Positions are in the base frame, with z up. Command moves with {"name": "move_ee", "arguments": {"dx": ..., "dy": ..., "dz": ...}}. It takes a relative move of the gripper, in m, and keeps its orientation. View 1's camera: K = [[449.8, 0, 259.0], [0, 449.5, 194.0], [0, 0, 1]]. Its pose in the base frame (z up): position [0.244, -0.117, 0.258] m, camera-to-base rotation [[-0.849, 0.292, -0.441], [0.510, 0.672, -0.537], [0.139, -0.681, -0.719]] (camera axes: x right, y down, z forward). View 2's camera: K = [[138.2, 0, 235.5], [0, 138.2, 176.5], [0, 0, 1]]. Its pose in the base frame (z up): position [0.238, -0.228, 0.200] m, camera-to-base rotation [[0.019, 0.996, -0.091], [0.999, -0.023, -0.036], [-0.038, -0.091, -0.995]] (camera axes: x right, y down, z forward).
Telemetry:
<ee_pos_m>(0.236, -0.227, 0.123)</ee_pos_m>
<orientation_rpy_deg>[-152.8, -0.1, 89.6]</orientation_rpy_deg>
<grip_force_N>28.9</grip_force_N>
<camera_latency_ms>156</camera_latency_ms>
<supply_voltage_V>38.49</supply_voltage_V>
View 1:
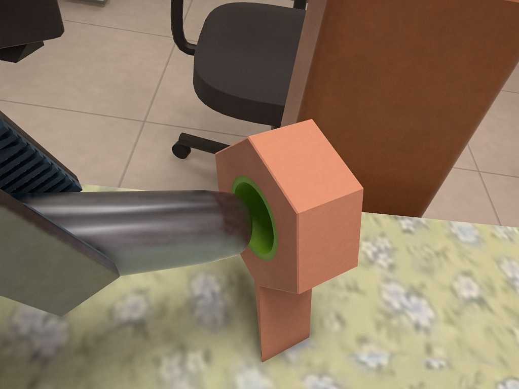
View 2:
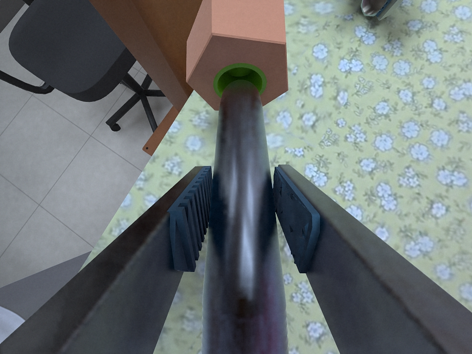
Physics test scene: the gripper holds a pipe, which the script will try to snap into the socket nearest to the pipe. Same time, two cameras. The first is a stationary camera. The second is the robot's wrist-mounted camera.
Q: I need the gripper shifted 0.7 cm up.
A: {"name": "move_ee", "arguments": {"dx": 0.000, "dy": 0.000, "dz": 0.007}}
